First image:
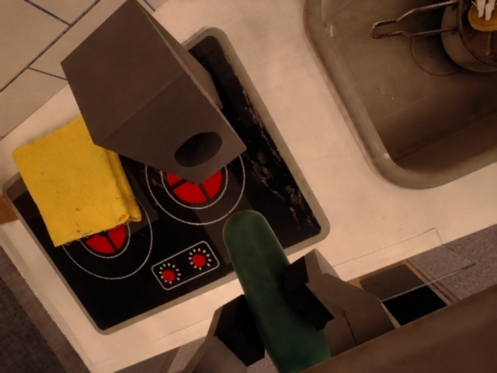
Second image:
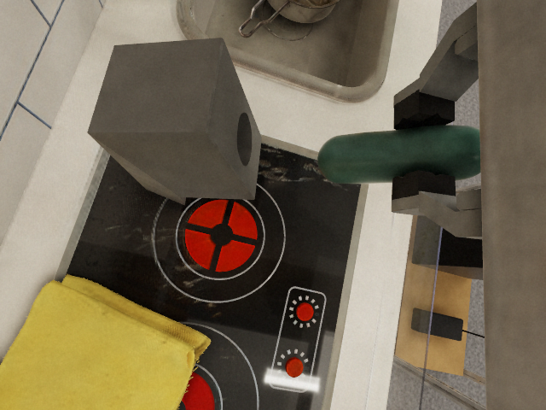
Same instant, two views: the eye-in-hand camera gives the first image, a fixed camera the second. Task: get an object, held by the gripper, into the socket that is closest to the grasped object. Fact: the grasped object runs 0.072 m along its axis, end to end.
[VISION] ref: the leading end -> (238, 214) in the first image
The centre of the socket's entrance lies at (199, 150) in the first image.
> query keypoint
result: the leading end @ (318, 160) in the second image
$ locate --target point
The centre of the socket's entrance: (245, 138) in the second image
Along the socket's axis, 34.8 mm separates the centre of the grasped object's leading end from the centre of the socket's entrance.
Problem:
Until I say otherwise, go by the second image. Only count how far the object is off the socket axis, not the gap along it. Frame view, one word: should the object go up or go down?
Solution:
up
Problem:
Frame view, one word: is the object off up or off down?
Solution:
down
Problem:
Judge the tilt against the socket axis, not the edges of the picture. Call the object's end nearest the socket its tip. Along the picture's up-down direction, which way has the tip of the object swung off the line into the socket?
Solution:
Downward
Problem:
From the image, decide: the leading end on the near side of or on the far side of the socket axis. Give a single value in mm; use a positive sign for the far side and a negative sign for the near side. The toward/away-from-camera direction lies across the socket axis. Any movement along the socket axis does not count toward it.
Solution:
+10.8
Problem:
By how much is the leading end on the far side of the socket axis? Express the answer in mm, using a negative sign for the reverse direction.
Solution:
+10.8
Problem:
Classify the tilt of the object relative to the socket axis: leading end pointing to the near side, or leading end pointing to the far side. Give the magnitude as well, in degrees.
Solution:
Far side, 13°
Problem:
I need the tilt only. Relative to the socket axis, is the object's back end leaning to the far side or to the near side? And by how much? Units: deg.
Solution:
Near side, 13°
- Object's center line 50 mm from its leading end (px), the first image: (286, 318)
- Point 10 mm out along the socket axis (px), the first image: (209, 165)
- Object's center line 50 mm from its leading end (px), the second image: (431, 154)
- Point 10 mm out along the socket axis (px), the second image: (265, 138)
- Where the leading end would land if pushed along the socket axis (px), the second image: (251, 159)
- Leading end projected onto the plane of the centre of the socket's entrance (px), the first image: (206, 163)
